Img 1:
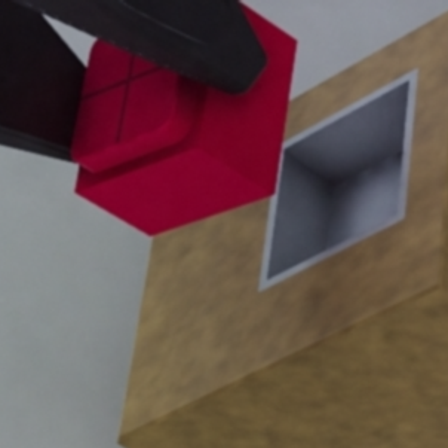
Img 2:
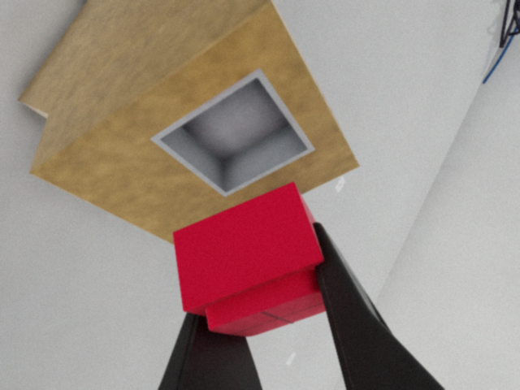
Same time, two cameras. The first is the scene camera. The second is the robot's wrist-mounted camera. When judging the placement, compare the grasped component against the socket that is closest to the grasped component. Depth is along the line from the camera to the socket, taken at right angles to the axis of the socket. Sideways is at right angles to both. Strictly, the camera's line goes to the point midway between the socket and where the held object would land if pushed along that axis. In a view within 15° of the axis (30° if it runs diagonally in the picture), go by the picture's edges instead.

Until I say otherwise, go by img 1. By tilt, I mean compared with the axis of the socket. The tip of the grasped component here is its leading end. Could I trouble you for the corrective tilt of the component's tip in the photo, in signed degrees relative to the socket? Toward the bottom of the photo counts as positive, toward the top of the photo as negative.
+4°

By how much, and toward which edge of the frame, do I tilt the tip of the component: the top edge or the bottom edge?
4° toward the bottom edge

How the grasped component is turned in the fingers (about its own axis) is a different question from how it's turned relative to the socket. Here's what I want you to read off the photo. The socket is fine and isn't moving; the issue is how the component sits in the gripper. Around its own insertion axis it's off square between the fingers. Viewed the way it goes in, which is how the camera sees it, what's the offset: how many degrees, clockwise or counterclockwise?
10 degrees clockwise

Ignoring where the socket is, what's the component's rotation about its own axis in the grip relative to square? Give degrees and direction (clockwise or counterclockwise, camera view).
10° clockwise

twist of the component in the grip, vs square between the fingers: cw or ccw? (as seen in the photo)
cw

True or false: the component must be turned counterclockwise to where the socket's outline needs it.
True

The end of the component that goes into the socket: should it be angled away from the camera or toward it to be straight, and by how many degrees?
Toward the camera, 6°

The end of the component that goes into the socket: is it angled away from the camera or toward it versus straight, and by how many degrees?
Away from the camera, 6°

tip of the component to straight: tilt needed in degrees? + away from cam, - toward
-6°

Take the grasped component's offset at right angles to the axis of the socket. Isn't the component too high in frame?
No

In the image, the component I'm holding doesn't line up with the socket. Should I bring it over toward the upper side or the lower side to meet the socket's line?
upper

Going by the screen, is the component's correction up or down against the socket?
The correction is up on the screen.
